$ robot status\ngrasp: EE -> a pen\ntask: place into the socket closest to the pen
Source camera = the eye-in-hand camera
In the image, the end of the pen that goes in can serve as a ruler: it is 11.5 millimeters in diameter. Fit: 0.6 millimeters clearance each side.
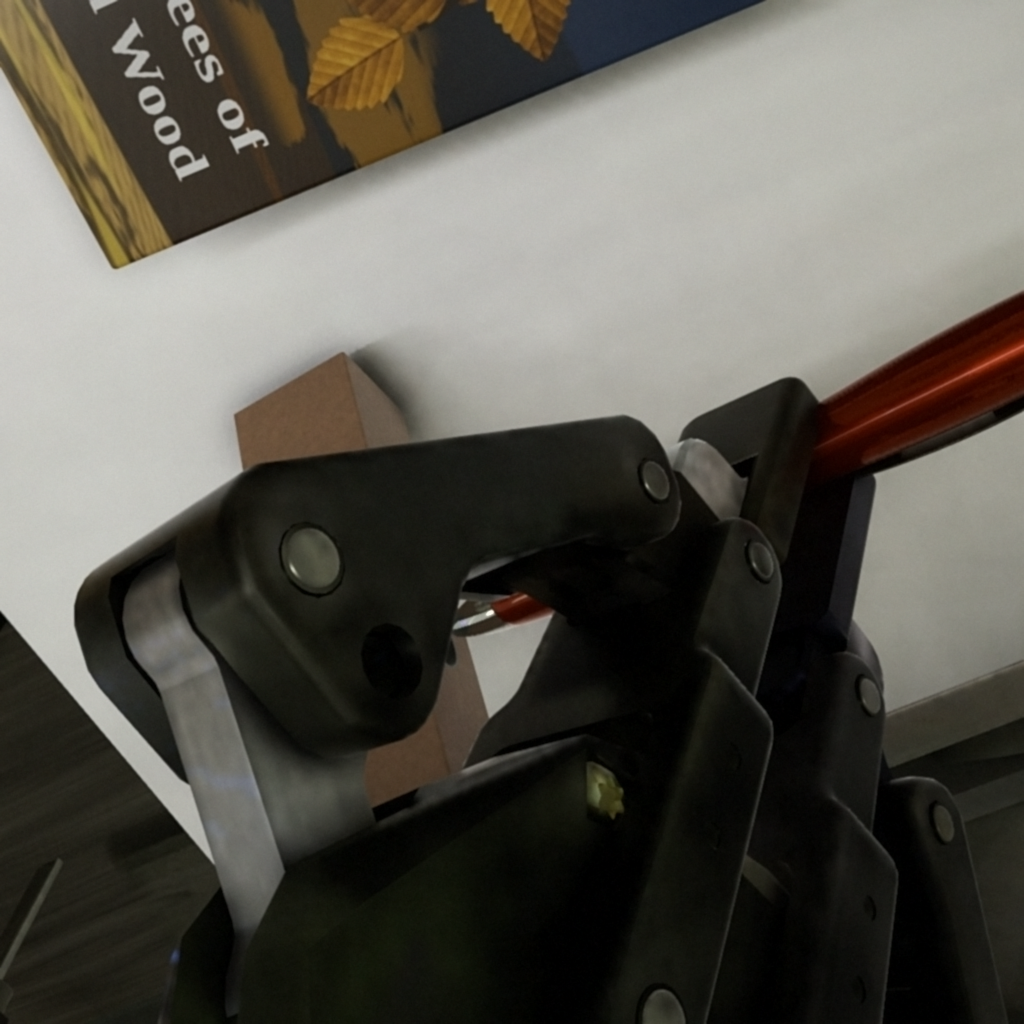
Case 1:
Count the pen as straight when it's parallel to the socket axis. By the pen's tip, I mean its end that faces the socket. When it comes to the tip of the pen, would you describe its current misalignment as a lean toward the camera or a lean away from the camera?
Away
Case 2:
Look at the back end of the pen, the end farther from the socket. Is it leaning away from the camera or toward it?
Toward it
